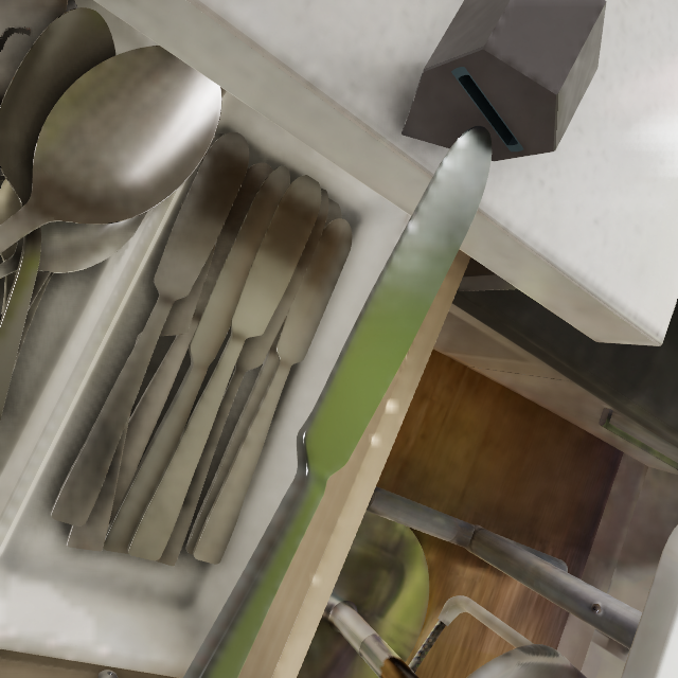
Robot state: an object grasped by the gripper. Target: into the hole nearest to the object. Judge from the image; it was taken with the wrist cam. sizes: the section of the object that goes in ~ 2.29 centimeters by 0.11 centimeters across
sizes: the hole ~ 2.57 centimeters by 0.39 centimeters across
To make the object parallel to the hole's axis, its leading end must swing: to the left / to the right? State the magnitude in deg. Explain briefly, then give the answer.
Leading end at (488, 134)
50 mm back along its center line: (407, 291)
If it were straight, that would be at (402, 292)
The difference has a component of 3.6 px to the right
At about 4.08 px/mm, that's 3.6 / 4.08 = 0.9 mm
Its back end leans asin(0.9 / 50) = 1° that way, so its leading end points to the left
Answer: right, 1°

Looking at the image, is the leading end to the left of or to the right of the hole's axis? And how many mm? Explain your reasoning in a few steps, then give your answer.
Leading end at (488, 134), hole at (489, 112)
Gap along the axis ≈ 6.1 mm
Pushed straight in, it lands at (498, 116)
Its miss has a component of 9.9 px to the right
Scale that way ≈ 3.75 px/mm
Offset = 9.9 / 3.75 = 2.6 mm
Answer: right, 2.6 mm

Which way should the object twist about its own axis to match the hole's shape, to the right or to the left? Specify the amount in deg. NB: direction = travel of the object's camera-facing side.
left, 16°

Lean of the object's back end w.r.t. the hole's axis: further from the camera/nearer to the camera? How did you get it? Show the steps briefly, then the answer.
If it were straight, the object would be seen about 55° from end-on
It's seen about 52° from end-on
Its back end leans 55 - 52 = 3° nearer to the camera, so its leading end points further from the camera
Answer: nearer
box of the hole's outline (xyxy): [456, 73, 519, 146]
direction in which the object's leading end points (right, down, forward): [0.46, -0.85, 0.25]
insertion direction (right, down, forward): [0.48, -0.86, 0.19]
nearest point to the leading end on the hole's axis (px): (479, 129)
